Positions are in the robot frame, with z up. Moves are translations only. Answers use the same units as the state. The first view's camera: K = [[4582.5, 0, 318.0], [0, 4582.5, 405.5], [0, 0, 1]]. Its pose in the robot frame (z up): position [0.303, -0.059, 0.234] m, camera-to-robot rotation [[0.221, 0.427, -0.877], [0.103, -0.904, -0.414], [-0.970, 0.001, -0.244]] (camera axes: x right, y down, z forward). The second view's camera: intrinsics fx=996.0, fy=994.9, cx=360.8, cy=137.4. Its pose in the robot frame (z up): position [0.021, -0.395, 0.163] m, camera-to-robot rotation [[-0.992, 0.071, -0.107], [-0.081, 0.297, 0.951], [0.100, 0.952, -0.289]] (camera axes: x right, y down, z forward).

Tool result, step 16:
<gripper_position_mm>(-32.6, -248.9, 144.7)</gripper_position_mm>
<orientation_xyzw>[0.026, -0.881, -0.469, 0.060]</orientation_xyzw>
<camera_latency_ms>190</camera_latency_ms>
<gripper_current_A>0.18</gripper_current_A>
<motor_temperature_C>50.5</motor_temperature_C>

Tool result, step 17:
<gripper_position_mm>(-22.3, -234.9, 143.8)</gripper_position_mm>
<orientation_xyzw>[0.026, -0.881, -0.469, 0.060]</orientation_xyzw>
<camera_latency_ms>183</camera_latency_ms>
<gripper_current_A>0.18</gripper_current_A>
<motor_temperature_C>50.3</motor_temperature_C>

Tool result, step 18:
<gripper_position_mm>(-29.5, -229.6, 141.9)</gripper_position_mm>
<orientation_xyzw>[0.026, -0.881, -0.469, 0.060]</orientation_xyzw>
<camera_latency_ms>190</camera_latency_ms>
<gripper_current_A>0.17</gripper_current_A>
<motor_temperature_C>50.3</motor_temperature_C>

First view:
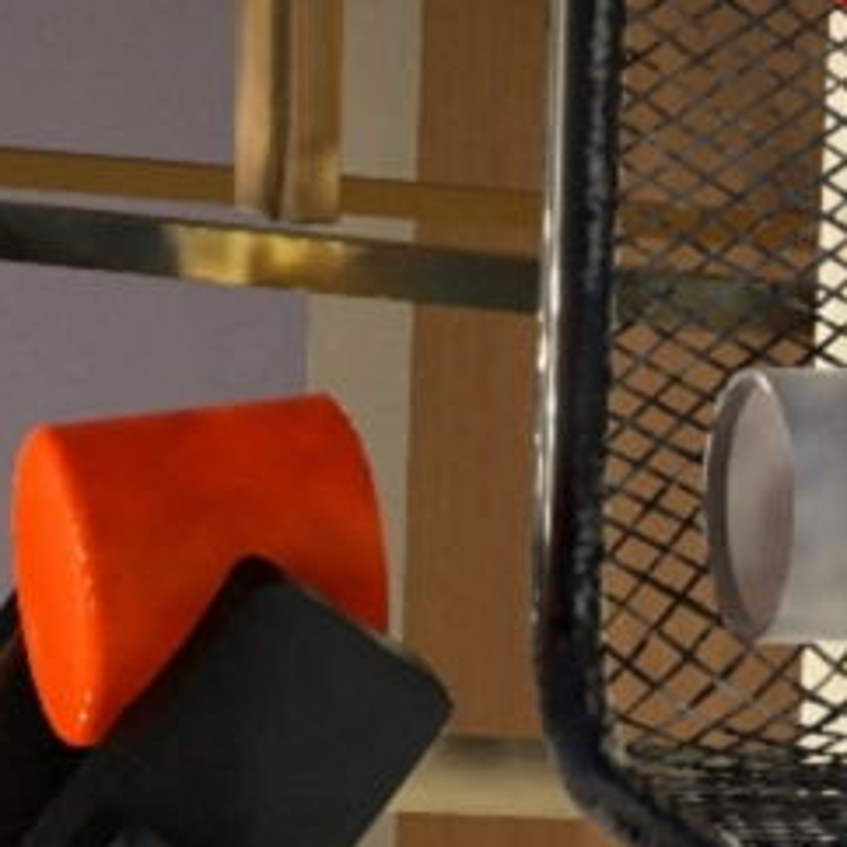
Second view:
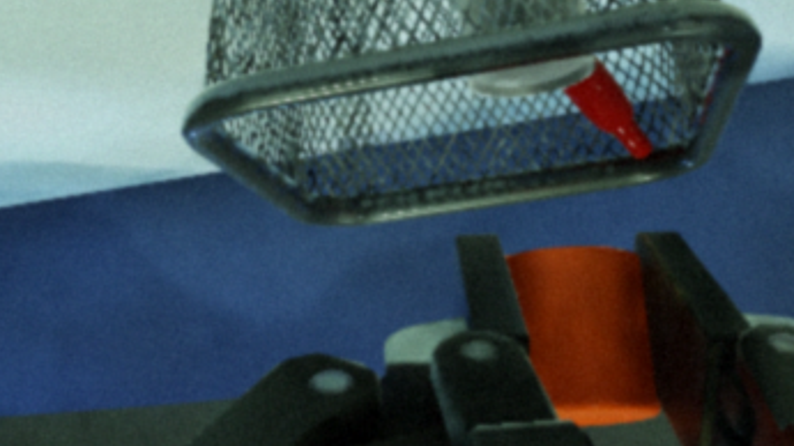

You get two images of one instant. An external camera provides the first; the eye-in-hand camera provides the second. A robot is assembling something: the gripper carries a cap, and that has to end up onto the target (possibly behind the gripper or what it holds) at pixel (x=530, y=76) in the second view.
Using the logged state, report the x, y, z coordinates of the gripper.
(-29.5, -229.6, 141.9)
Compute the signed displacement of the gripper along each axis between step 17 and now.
(-7.2, 5.3, -1.9)
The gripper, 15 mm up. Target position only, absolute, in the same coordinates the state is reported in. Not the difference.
(-29.5, -229.6, 156.9)
